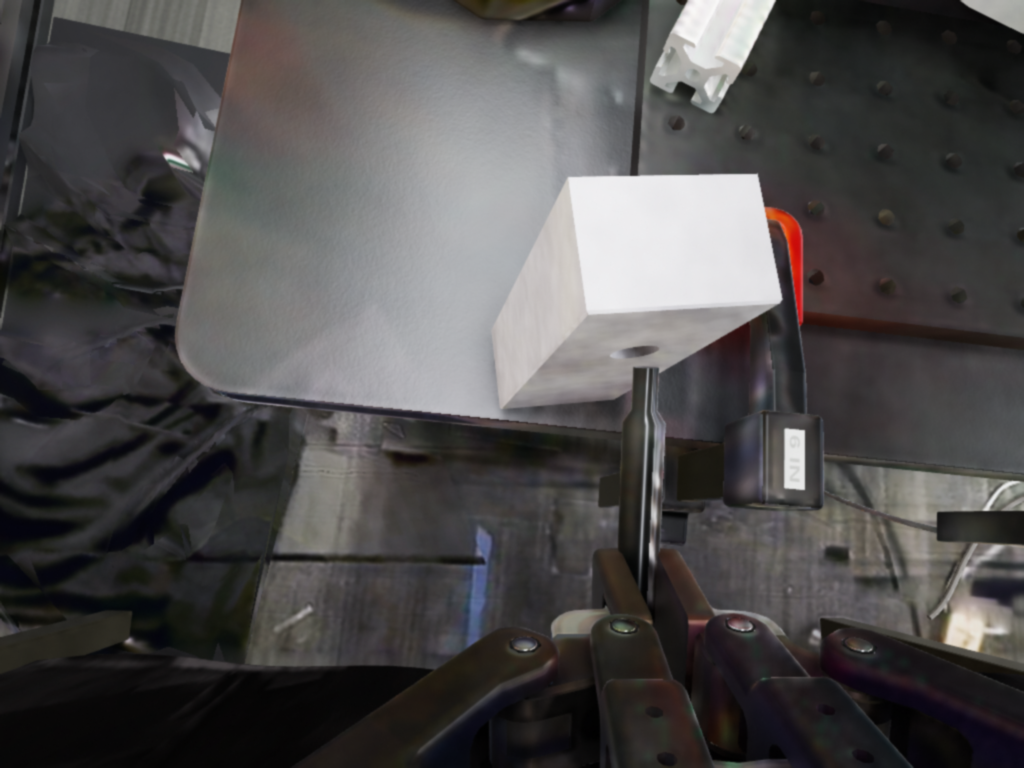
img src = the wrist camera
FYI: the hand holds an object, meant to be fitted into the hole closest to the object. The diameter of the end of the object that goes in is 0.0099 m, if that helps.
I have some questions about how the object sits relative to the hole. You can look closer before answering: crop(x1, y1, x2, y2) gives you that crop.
crop(550, 300, 730, 480)
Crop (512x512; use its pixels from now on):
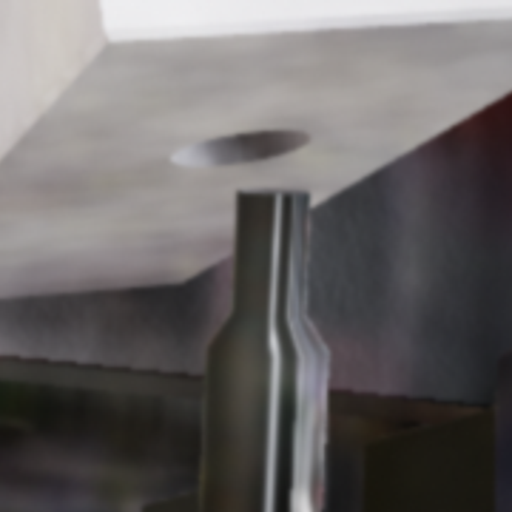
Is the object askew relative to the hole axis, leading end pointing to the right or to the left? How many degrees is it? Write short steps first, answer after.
Leading end at [273, 191]
20 mm back along its center line: [263, 431]
If it were straight, that would be at [310, 434]
The difference has a component of 46.7 px to the left
At about 12.47 px/mm, that's 46.7 / 12.47 = 3.7 mm
Its tail end leans asin(3.7 / 20) = 11° that way, so its leading end points to the right
=> 11° right
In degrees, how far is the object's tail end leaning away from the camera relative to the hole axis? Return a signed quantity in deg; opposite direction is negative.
15
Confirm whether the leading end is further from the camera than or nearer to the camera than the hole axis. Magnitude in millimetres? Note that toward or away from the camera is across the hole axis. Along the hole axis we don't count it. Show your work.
Leading end at [273, 191], hole at [241, 149]
Gap along the axis ≈ 4.0 mm
Pushed straight in, it lands at [265, 144]
Its miss has a component of 0.8 px nearer to the camera
Scale that way ≈ 2.56 px/mm
Offset = 0.8 / 2.56 = 0.3 mm
=> 0.3 mm nearer
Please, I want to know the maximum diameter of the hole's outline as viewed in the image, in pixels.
143
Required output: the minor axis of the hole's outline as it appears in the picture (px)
30
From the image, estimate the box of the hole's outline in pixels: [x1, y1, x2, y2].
[170, 130, 312, 166]
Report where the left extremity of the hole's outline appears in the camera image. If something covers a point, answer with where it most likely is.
[170, 160]
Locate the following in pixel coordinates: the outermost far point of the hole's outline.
[243, 163]
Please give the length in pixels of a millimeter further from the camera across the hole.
2.6
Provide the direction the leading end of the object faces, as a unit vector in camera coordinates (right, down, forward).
[0.02, -0.99, -0.10]
